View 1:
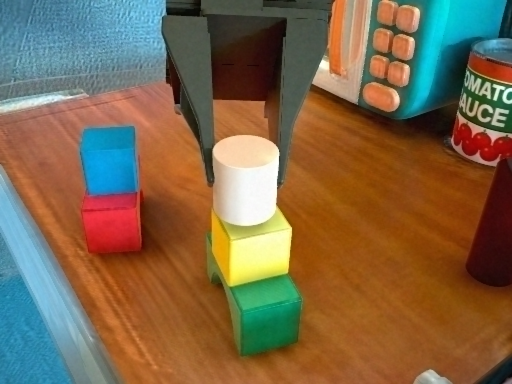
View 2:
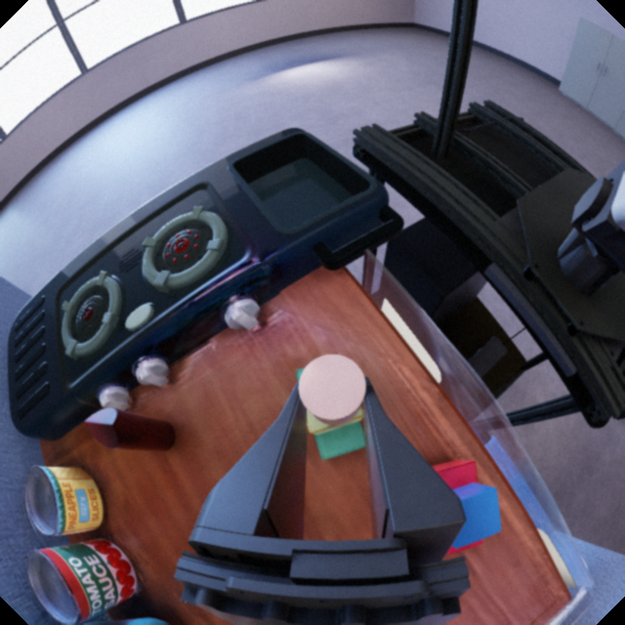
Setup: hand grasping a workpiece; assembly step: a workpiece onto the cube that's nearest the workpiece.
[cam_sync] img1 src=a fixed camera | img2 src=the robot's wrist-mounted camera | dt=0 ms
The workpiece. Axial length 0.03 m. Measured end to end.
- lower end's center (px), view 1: [244, 207]
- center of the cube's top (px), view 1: [251, 216]
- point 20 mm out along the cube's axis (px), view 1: [252, 180]
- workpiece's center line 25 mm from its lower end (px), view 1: [245, 160]
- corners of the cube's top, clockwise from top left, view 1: [210, 205], [270, 194], [294, 228], [229, 242]
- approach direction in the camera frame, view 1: [-0.03, 0.83, 0.55]
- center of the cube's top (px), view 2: [328, 400]
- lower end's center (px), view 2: [334, 398]
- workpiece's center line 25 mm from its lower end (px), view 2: [332, 388]
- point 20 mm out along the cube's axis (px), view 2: [326, 394]
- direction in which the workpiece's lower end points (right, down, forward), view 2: [0.11, 0.45, 0.89]
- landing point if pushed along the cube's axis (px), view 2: [334, 399]
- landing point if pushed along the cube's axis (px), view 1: [244, 217]
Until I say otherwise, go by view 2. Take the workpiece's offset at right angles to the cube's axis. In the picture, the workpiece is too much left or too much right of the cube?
Too much right
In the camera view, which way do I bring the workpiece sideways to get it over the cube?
To the left
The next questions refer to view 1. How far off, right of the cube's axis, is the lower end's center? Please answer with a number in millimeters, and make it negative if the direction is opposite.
-3.2
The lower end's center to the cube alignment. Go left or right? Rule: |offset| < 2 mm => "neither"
right
